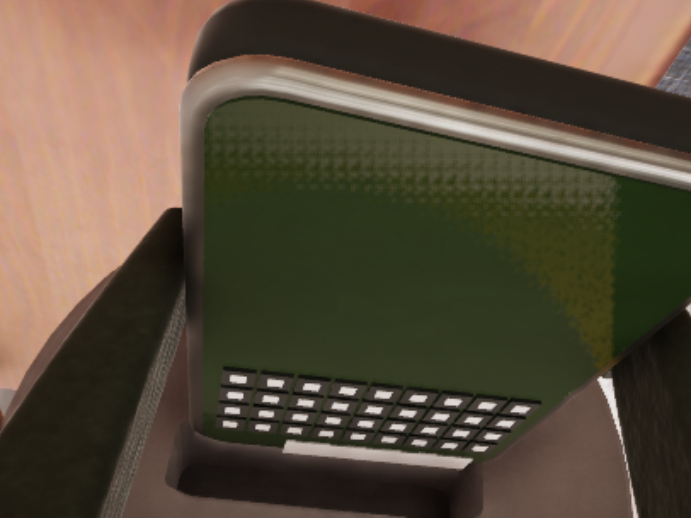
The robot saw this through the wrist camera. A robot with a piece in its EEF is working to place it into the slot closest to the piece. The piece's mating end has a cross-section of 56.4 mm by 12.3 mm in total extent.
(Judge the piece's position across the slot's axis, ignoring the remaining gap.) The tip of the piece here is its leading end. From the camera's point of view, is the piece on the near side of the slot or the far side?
The far side.
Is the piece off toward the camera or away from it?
away
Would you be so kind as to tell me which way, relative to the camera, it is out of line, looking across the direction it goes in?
Away from the camera
